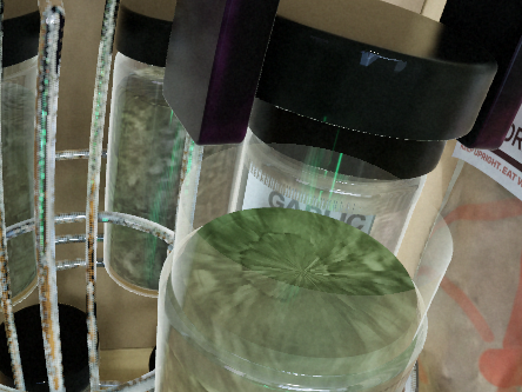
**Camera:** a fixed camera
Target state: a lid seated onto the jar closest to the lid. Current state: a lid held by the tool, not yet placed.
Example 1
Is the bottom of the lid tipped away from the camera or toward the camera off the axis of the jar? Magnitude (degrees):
Toward, 1°

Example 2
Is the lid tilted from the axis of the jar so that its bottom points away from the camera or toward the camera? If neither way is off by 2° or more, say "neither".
neither

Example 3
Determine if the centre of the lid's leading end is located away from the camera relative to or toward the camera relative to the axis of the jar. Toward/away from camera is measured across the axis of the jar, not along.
Away

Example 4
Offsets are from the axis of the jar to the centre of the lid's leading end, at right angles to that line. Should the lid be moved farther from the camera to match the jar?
No
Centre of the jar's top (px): (302,271)
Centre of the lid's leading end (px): (345,82)
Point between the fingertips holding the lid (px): (336,123)
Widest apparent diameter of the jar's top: 240 px
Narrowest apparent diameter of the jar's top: 142 px
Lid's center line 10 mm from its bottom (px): (363,28)
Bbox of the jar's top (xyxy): [182, 207, 416, 357]
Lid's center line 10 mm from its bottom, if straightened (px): (363,28)
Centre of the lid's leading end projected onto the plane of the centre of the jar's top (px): (313,190)
